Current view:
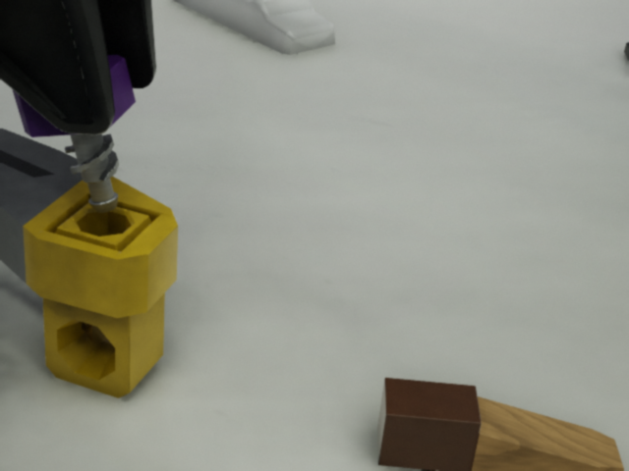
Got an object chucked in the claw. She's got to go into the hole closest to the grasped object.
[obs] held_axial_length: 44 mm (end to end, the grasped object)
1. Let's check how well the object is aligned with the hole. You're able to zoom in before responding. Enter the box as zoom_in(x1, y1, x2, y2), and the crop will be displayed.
zoom_in(40, 120, 180, 260)
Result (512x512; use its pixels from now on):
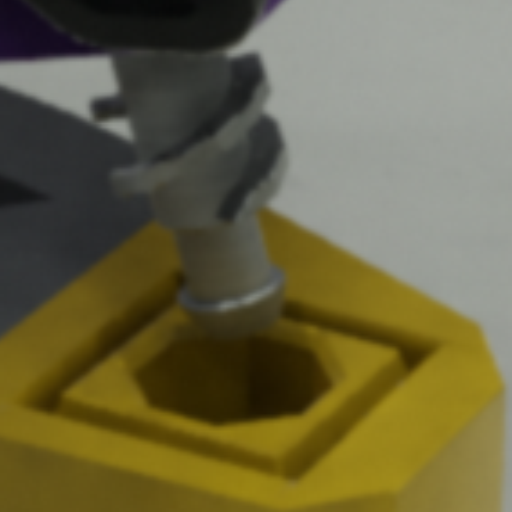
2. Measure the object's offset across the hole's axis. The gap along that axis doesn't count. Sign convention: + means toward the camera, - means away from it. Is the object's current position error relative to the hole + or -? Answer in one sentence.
The error is -.
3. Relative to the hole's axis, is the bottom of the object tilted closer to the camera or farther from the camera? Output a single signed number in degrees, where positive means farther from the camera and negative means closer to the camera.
-6
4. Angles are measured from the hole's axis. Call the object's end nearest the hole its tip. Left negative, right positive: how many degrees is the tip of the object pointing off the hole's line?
13°
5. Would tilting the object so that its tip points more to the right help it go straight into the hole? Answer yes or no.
no
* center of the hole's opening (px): (233, 369)
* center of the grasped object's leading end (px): (242, 324)
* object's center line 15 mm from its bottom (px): (184, 113)
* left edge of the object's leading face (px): (194, 335)
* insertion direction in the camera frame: [-0.09, 0.86, 0.50]
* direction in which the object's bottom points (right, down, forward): [0.15, 0.88, 0.45]
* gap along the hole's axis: 1.8 mm
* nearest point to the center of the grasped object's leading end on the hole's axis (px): (233, 345)
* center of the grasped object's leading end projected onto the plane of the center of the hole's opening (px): (242, 349)
